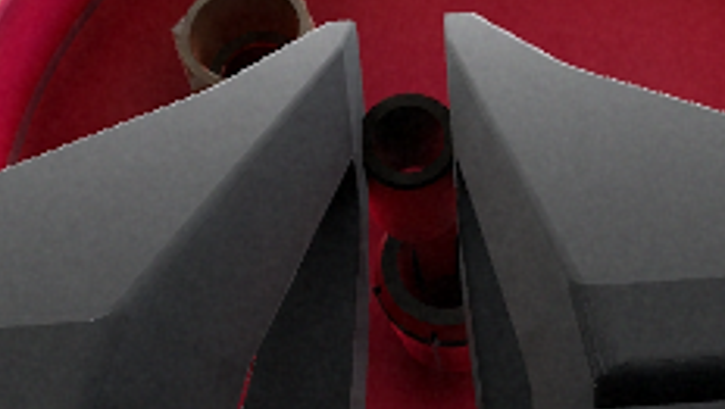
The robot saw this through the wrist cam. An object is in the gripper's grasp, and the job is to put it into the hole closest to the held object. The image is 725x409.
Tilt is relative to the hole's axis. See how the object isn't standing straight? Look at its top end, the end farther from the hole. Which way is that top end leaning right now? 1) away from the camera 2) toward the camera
2
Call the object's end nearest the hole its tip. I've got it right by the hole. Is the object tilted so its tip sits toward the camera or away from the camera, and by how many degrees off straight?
Tip away from the camera, 3°
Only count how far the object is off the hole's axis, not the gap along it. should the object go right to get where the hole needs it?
yes
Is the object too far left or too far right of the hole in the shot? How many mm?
Left, 2.3 mm
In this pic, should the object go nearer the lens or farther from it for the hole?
Nearer
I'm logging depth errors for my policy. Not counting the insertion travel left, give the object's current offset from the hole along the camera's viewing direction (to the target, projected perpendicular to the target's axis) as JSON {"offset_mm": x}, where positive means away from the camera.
{"offset_mm": 4.5}
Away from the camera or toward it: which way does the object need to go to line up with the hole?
toward
